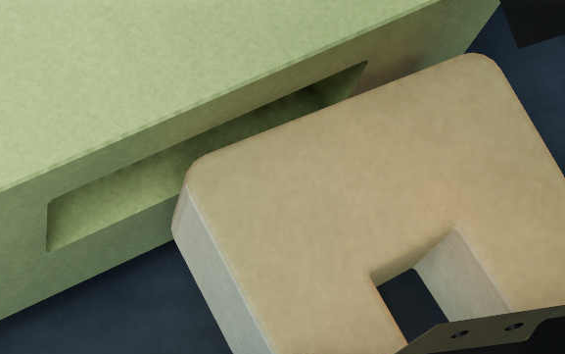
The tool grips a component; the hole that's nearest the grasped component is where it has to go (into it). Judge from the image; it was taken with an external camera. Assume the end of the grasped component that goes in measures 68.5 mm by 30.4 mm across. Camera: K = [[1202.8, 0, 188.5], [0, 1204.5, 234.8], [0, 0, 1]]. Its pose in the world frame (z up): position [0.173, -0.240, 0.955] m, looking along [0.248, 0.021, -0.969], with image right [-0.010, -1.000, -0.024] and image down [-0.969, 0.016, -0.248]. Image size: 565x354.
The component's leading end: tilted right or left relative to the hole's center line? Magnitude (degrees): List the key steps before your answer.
Leading end at (320, 130)
30 mm back along its center line: (387, 262)
If it were straight, that would be at (395, 258)
The difference has a component of 9.0 px left
At about 5.16 px/mm, that's 9.0 / 5.16 = 1.7 mm
Its tail end leans asin(1.7 / 30) = 3° that way, so its leading end points right
So: right, 3°

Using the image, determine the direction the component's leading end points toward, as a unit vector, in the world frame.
[0.91, 0.40, 0.01]

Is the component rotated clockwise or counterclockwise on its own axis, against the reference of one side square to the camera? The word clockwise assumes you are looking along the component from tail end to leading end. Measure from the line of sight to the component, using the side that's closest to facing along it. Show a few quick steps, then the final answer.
Across its leading end, its midline runs from (177, 186) to (455, 77)
Square to the camera, that would run from (181, 202) to (464, 56)
So it's rolled about 21° clockwise
So: clockwise

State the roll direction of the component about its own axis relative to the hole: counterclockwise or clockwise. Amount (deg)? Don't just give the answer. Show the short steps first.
Across its leading end, its midline runs from (177, 186) to (455, 77)
Matched to the hole, that would run from (178, 185) to (454, 78)
So it's rolled about 1° counterclockwise
So: counterclockwise, 1°

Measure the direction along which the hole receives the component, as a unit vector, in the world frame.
[0.89, 0.46, 0.00]

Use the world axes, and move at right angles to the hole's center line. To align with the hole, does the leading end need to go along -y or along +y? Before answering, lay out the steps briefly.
Move right ≈ -22.9 mm, along [0.45, -0.87, 0.19]
Move to the far side ≈ -5.0 mm, along [0.09, -0.17, -0.98]
y: -22.9 × -0.87 + -5.0 × -0.17 = 20.8 mm
So: +y

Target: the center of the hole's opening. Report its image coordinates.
(204, 158)

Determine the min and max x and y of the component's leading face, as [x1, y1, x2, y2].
[170, 44, 479, 211]

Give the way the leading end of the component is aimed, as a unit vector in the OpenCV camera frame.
[-0.41, -0.88, 0.23]

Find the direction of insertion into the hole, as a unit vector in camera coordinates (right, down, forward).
[-0.47, -0.85, 0.23]

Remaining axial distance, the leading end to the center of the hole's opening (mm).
5.7 mm

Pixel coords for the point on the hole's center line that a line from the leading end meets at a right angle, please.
(217, 182)

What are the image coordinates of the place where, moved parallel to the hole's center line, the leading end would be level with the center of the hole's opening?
(306, 107)
